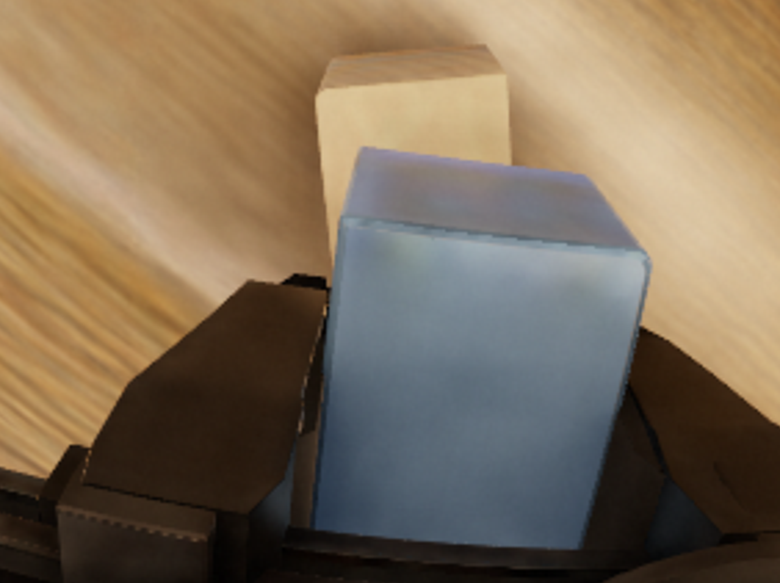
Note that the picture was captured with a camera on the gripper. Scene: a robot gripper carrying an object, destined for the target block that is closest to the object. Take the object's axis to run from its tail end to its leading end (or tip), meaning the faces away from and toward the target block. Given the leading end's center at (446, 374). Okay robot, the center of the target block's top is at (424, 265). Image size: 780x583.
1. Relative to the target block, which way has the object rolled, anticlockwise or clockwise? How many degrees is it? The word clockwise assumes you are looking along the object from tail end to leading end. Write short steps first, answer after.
Across its leading end, its midline runs from (333, 360) to (556, 383)
Matched to the target block, that would run from (333, 380) to (558, 364)
So it's rolled about 11° clockwise
So: clockwise, 11°
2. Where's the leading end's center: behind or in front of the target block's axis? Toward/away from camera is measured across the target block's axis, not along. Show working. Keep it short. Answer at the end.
Leading end at (446, 374), target block at (424, 265)
Gap along the axis ≈ 26.2 mm
Pushed straight on, it lands at (437, 293)
Its miss has a component of 29.3 px away from the viewer
Scale that way ≈ 5.64 px/mm
Offset = 29.3 / 5.64 = 5.2 mm
So: behind
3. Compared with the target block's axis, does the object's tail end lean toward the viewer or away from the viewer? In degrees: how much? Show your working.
Leading end at (446, 374)
20 mm back along its center line: (451, 453)
If it were straight, that would be at (455, 459)
The difference has a component of 5.7 px toward the viewer
At about 6.92 px/mm, that's 5.7 / 6.92 = 0.8 mm
Its tail end leans asin(0.8 / 20) = 2° that way, so its leading end points away from the viewer
So: toward, 2°
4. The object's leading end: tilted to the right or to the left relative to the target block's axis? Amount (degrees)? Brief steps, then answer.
Leading end at (446, 374)
20 mm back along its center line: (451, 453)
If it were straight, that would be at (455, 459)
The difference has a component of 2.7 px to the left
At about 8.86 px/mm, that's 2.7 / 8.86 = 0.3 mm
Its tail end leans asin(0.3 / 20) = 1° that way, so its leading end points to the right
So: right, 1°
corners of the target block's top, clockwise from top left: (312, 85), (509, 72), (521, 416), (348, 429)
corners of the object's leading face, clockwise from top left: (358, 144), (597, 172), (518, 553), (314, 534)
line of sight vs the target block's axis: 23°
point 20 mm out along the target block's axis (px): (428, 321)
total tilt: 3°
